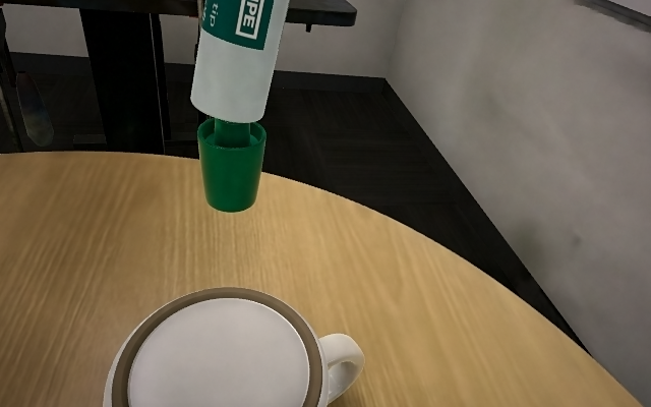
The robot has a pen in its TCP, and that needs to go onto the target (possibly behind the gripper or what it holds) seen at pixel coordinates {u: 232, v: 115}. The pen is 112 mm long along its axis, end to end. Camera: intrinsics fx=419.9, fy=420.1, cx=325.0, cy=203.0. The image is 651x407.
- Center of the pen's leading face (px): (227, 107)
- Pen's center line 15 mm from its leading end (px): (238, 48)
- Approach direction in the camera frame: [-0.16, 0.77, 0.62]
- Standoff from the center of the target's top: 4.6 mm
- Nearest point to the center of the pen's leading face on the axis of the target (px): (233, 99)
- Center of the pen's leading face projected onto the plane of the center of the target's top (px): (227, 123)

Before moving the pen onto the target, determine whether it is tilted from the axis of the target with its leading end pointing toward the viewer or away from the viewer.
Toward

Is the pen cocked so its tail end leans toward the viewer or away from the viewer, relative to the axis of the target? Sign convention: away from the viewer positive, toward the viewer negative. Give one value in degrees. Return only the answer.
+6

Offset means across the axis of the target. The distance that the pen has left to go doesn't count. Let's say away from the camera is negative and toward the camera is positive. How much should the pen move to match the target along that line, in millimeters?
-4.8 mm

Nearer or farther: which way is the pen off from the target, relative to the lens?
Nearer

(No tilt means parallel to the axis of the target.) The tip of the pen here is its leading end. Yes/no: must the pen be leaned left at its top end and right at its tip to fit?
yes

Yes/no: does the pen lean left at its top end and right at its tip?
no

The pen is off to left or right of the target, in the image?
Left
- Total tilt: 11°
